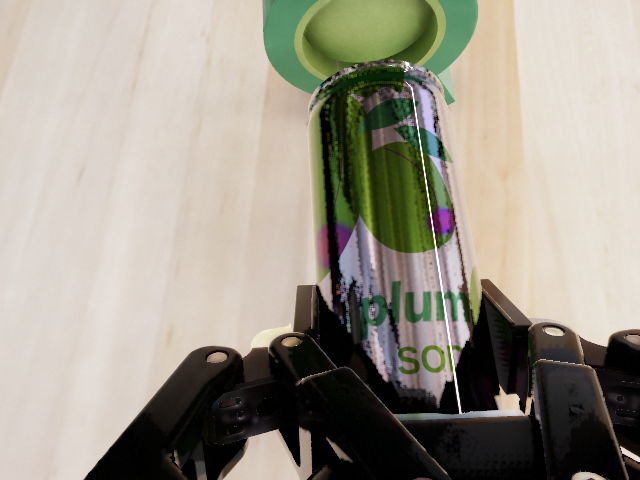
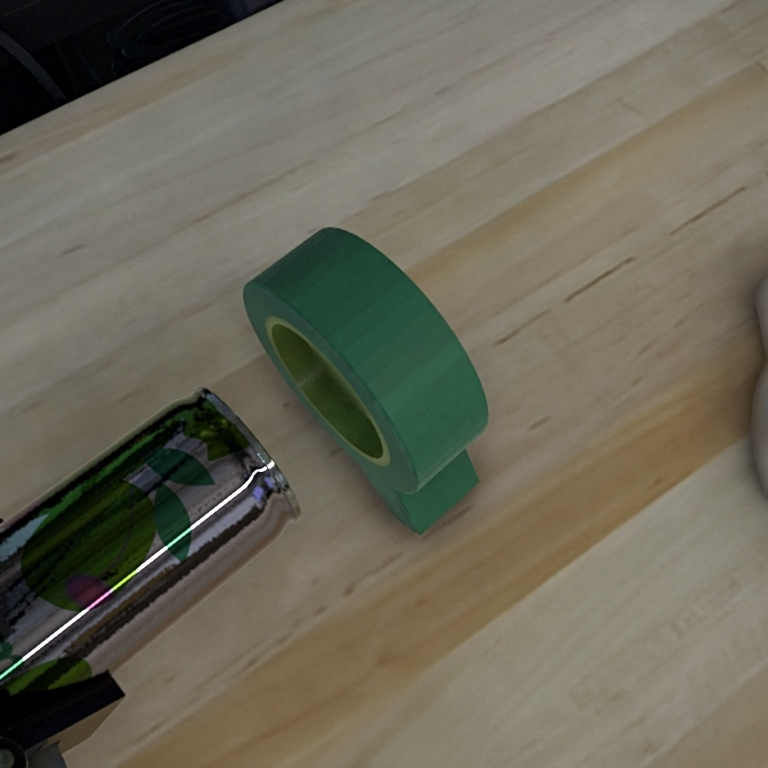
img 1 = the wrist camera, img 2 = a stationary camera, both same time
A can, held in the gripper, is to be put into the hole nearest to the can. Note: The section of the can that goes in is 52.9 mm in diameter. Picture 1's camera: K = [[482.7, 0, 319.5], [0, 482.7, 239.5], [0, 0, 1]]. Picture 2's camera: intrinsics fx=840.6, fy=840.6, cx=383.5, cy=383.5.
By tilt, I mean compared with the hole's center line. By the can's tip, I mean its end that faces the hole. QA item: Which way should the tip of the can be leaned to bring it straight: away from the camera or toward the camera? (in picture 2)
The tip should be leaned 3° toward the camera.
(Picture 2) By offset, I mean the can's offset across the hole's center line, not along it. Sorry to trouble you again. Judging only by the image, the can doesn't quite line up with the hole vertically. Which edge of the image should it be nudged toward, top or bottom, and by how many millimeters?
Bottom, 1 mm
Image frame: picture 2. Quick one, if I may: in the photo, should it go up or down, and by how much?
Down, 1 mm
